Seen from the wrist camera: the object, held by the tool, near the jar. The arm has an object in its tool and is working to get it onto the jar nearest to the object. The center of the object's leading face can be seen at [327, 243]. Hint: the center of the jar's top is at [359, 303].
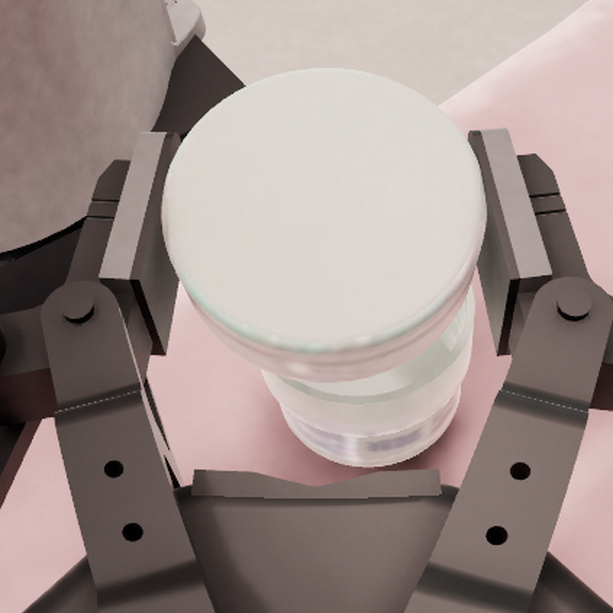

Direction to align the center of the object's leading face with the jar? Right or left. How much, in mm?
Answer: 5 mm right

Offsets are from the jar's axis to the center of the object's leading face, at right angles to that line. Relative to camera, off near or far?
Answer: Near

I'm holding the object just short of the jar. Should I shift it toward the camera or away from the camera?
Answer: I should shift it away from the camera.

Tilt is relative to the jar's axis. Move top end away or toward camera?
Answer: away

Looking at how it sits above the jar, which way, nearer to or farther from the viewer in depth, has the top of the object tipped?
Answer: Toward the viewer

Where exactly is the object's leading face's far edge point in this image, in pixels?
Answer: [315, 122]

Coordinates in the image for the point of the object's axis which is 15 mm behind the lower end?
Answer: [323, 207]

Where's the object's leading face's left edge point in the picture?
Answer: [181, 254]

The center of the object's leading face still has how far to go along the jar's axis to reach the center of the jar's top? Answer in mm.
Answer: 33 mm

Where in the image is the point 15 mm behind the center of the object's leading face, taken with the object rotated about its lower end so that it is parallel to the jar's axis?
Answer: [320, 192]

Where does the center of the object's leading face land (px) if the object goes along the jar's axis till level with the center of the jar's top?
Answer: [340, 331]
